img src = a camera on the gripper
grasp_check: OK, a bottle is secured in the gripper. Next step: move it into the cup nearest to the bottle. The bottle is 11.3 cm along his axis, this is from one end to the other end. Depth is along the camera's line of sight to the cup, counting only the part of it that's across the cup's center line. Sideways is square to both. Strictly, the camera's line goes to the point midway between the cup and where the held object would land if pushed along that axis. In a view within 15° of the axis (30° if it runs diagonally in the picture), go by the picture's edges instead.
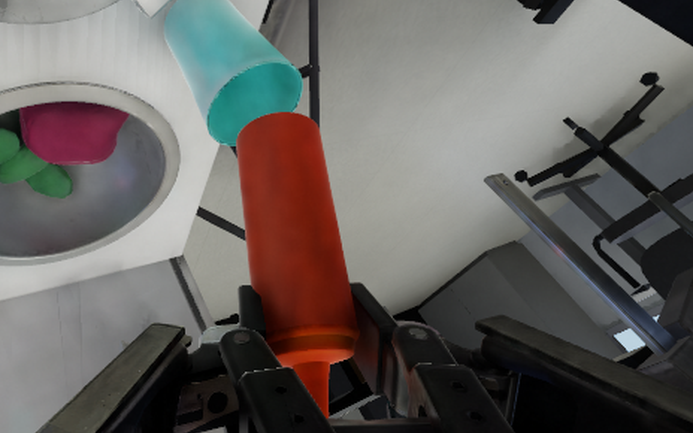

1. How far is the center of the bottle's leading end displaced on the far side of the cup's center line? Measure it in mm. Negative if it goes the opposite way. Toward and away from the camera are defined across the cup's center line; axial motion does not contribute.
-0.8

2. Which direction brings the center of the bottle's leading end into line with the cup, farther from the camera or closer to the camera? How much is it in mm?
Farther, 0.8 mm

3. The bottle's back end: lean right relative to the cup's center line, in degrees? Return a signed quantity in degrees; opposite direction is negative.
-20.6
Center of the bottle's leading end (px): (277, 138)
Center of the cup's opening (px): (255, 107)
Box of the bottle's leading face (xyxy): [235, 110, 319, 162]
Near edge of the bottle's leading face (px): (262, 113)
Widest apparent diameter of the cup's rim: 104 px
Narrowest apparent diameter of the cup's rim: 65 px
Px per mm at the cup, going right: 2.3
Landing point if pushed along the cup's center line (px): (255, 106)
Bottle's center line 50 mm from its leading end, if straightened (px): (340, 230)
